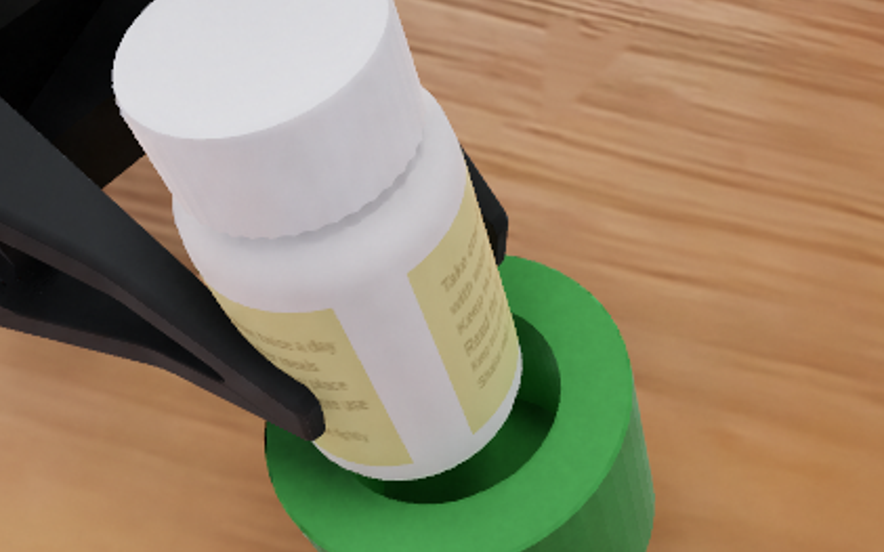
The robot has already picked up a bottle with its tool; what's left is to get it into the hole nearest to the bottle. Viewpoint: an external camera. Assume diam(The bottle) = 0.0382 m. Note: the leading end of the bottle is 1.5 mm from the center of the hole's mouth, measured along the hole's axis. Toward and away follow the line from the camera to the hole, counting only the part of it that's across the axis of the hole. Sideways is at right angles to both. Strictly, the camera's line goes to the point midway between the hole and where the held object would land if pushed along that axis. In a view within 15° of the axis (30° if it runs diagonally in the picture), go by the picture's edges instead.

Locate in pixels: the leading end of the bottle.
[414, 388]

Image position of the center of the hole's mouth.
[443, 396]

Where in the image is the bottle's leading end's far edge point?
[379, 313]

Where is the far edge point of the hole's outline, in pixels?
[403, 315]

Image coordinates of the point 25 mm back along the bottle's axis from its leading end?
[373, 299]

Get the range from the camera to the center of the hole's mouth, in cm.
18.2 cm

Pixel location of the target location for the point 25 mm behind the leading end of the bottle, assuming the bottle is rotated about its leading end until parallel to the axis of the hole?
[370, 298]

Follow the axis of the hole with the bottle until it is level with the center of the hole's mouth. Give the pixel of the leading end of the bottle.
[416, 392]

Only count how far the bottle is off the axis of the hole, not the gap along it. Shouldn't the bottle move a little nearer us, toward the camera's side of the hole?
Yes

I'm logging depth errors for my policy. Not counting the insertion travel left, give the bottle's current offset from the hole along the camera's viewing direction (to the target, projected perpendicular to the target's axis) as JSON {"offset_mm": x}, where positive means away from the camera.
{"offset_mm": 3}

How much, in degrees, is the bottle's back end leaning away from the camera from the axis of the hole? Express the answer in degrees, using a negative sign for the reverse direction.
-1
